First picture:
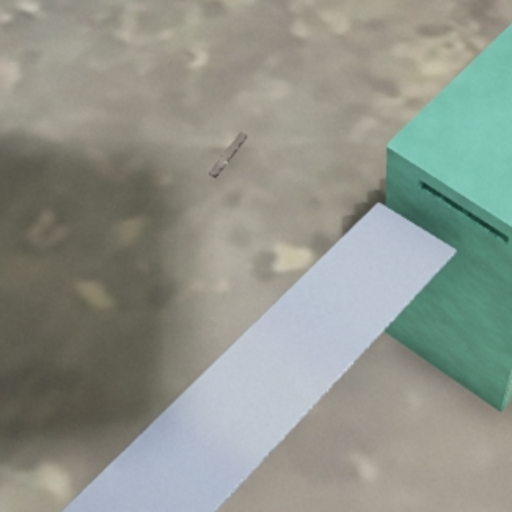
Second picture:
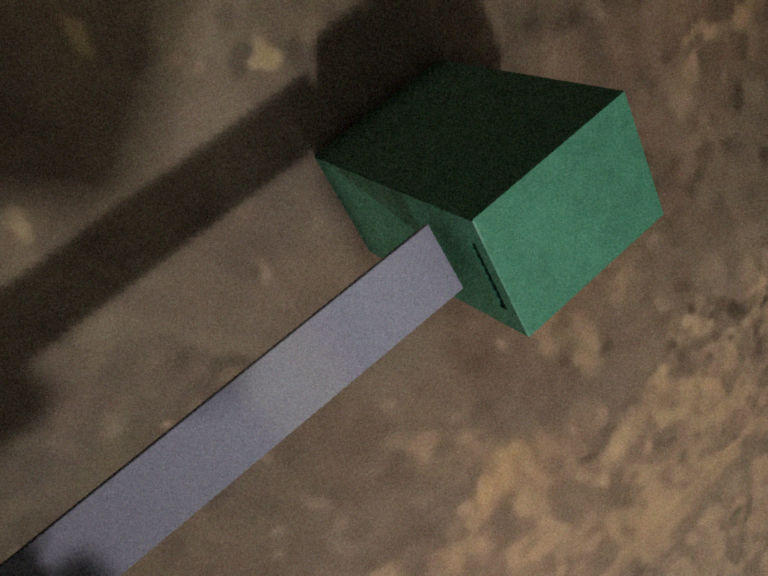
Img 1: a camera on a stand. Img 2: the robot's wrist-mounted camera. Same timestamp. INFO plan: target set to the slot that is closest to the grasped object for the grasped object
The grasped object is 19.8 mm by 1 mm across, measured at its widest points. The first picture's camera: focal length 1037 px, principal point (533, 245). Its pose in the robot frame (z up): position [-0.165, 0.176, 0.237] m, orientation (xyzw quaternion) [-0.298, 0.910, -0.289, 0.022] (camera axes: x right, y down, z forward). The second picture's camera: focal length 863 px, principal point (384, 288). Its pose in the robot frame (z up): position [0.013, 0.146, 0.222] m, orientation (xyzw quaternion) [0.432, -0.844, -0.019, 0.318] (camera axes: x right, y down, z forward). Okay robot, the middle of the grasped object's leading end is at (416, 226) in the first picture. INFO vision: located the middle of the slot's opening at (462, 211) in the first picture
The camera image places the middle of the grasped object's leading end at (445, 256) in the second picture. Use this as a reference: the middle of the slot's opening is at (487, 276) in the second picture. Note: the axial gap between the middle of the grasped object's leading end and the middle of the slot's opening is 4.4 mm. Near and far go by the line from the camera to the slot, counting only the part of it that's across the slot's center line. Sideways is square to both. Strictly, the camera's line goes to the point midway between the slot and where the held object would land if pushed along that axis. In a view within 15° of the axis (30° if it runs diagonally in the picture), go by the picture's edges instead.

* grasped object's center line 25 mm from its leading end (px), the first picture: (333, 312)
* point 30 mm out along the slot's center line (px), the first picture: (363, 318)
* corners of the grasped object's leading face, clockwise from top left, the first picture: (378, 201), (455, 249), (455, 252), (379, 205)
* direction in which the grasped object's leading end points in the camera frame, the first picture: [0.57, -0.65, 0.50]
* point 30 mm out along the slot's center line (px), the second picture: (394, 358)
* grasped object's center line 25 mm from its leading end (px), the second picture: (365, 321)
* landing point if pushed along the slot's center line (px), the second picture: (458, 244)
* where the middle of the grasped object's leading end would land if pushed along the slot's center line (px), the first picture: (430, 212)

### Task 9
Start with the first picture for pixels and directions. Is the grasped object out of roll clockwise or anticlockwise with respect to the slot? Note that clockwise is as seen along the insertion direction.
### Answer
anticlockwise

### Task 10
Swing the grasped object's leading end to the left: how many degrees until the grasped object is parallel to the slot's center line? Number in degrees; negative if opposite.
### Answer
1

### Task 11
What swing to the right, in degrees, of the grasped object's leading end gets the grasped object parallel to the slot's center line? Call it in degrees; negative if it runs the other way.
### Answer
-1

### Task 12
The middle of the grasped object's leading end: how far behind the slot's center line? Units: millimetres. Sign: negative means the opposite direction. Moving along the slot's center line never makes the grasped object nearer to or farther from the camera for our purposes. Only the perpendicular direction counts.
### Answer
9.1

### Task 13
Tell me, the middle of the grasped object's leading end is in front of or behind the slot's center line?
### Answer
behind

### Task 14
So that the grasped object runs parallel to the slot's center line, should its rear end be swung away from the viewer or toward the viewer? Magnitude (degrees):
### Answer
toward, 1 degree

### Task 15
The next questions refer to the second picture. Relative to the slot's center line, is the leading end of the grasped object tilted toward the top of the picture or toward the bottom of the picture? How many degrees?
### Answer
down, 1 degree
